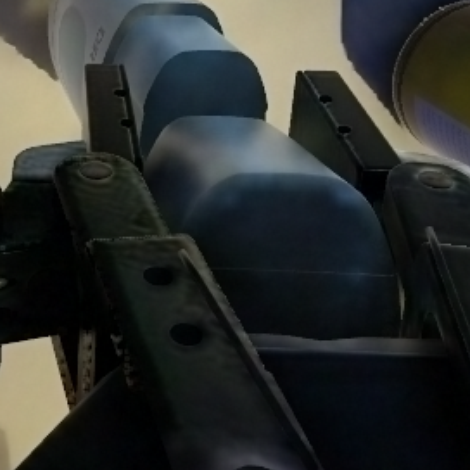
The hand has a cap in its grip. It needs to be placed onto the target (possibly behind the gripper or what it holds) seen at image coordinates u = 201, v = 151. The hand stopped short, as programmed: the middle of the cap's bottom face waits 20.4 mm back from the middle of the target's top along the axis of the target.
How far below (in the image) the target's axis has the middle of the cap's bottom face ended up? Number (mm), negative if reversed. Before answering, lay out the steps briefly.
Leading end at [215, 247], target at [201, 151]
Gap along the axis ≈ 20.4 mm
Pushed straight on, it lands at [180, 195]
Its miss has a component of 43.0 px down in the image
Scale that way ≈ 4.91 px/mm
Offset = 43.0 / 4.91 = 8.8 mm
Final answer: 8.8

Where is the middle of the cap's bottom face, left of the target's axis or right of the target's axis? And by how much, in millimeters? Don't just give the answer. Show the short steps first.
Leading end at [215, 247], target at [201, 151]
Gap along the axis ≈ 20.4 mm
Pushed straight on, it lands at [180, 195]
Its miss has a component of 19.4 px left
Scale that way ≈ 5.14 px/mm
Offset = 19.4 / 5.14 = 3.8 mm
Final answer: 3.8 mm left

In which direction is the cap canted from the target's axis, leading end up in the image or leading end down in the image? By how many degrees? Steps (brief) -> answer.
Leading end at [215, 247]
30 mm back along its center line: [254, 313]
If it were straight, that would be at [284, 352]
The difference has a component of 37.4 px up in the image
At about 6.45 px/mm, that's 37.4 / 6.45 = 5.8 mm
Its back end leans asin(5.8 / 30) = 11° that way, so its leading end points down in the image
Final answer: 11° down

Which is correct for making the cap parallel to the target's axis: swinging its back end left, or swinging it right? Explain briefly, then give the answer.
Leading end at [215, 247]
30 mm back along its center line: [254, 313]
If it were straight, that would be at [284, 352]
The difference has a component of 30.7 px left
At about 6.99 px/mm, that's 30.7 / 6.99 = 4.4 mm
Its back end leans asin(4.4 / 30) = 8° that way, so its leading end points right
Final answer: Right
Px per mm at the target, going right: 5.2
